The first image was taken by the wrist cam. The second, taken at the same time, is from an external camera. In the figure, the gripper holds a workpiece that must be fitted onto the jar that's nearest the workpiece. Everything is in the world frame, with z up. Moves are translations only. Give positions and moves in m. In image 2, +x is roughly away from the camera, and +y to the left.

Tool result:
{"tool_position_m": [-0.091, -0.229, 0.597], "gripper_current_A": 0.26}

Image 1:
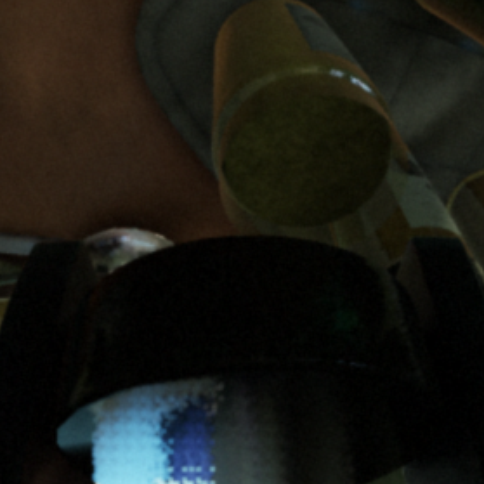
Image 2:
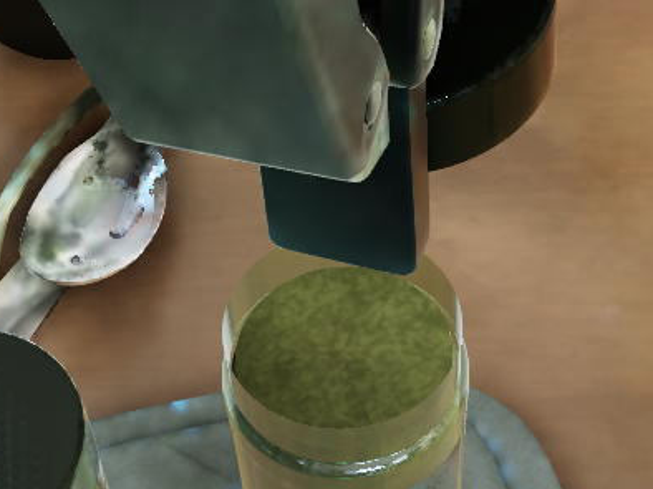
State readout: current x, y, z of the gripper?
[-0.091, -0.229, 0.597]
